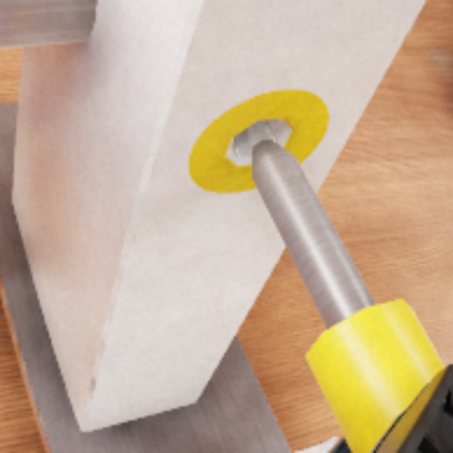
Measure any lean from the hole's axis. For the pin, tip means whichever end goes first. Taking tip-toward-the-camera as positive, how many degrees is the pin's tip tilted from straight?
-2 degrees
